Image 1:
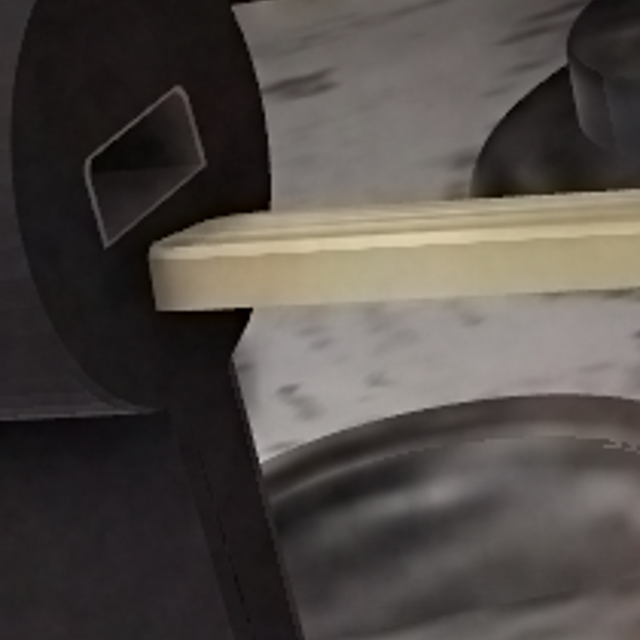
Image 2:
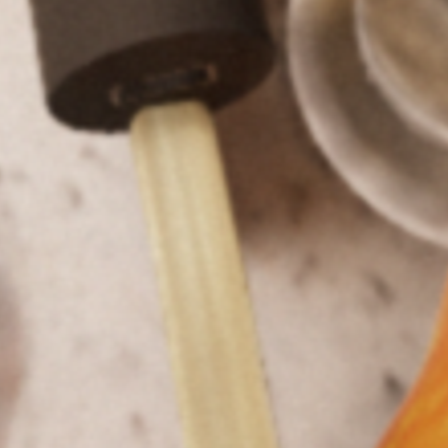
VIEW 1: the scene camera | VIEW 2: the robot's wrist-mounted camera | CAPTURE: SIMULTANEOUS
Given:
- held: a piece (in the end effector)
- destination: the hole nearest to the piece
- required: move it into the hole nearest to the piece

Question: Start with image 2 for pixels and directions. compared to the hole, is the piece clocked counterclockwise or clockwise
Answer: clockwise
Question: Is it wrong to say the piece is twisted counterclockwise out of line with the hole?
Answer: Yes
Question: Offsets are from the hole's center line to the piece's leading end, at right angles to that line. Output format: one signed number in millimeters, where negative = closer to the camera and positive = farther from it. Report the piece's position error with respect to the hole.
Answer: 5.0
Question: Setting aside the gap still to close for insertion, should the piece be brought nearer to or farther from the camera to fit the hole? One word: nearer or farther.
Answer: nearer
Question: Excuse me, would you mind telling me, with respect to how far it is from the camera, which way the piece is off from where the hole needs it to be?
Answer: Too far from the camera
